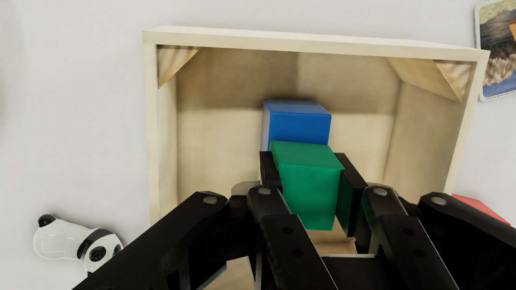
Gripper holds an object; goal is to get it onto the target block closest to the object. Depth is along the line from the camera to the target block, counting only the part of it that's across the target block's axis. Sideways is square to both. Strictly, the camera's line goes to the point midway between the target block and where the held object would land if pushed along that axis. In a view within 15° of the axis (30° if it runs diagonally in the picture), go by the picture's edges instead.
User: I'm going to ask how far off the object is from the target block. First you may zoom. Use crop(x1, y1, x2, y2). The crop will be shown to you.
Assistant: crop(190, 50, 430, 290)
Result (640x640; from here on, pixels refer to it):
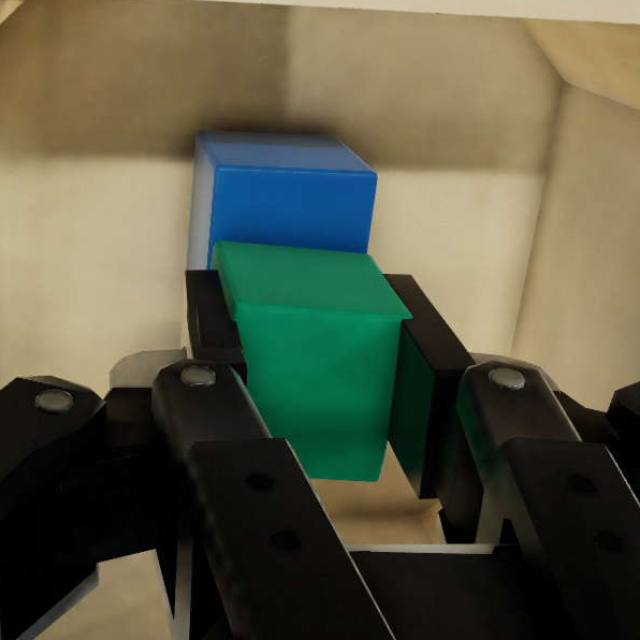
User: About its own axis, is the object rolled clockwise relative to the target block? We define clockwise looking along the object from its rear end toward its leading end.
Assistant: yes
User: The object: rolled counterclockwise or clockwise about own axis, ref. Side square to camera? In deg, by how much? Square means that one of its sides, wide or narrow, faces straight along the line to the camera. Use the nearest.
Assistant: clockwise, 29°
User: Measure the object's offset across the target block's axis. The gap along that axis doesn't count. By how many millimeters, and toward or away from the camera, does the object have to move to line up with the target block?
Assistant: 1.0 mm away from the camera.
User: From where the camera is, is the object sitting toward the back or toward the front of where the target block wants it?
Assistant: front
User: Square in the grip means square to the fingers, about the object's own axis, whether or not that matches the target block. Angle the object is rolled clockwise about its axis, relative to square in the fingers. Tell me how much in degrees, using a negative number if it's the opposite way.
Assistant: 5
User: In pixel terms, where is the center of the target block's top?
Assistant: (281, 326)
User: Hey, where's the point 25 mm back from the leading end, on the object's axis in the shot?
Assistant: (307, 388)
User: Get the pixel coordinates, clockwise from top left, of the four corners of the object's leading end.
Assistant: (214, 239), (372, 253), (342, 400), (192, 389)
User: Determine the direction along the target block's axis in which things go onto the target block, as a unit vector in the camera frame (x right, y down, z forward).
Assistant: [-0.07, -0.34, 0.94]
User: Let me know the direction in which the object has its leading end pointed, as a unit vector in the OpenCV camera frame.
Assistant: [-0.08, -0.35, 0.93]
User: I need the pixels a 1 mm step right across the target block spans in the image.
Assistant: 5.4
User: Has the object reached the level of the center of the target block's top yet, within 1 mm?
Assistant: yes
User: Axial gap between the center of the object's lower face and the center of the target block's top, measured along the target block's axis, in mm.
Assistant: 0.7 mm
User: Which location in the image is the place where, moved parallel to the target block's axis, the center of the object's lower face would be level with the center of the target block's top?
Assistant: (280, 321)
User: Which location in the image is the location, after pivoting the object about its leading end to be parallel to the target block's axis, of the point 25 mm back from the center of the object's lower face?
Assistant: (307, 386)
